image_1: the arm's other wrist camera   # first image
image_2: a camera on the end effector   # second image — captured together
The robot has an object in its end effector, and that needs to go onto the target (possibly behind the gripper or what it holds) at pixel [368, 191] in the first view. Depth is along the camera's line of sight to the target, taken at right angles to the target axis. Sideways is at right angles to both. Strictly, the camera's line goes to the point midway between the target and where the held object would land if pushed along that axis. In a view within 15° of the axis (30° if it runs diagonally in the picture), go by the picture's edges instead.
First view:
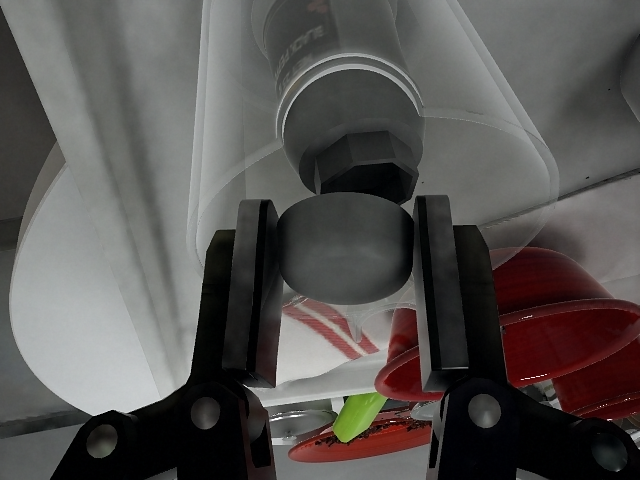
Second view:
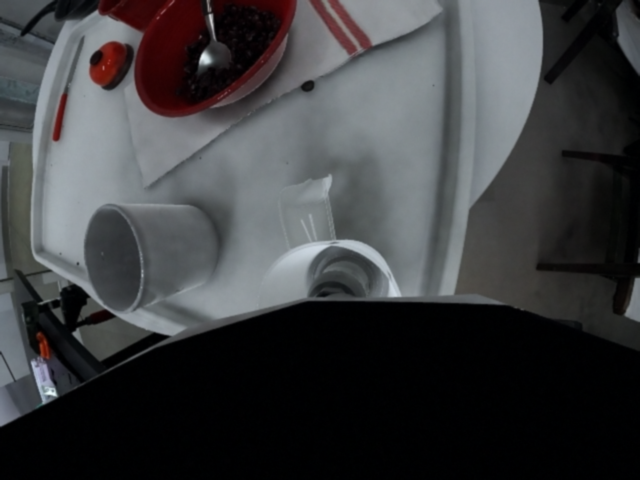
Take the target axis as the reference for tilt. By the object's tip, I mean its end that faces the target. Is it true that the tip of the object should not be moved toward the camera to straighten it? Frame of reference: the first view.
No
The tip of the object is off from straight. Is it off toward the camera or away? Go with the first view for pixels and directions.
away
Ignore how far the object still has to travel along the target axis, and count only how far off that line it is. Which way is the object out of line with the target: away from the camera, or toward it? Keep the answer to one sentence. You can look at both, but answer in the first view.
It is out of line toward the camera.
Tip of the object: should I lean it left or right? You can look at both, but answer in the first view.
Left.
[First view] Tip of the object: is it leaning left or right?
Right.
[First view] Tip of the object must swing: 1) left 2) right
1
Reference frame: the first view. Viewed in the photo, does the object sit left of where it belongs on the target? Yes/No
Yes
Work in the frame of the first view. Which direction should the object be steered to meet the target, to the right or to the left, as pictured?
It should be steered to the right.
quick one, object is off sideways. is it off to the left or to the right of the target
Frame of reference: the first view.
to the left
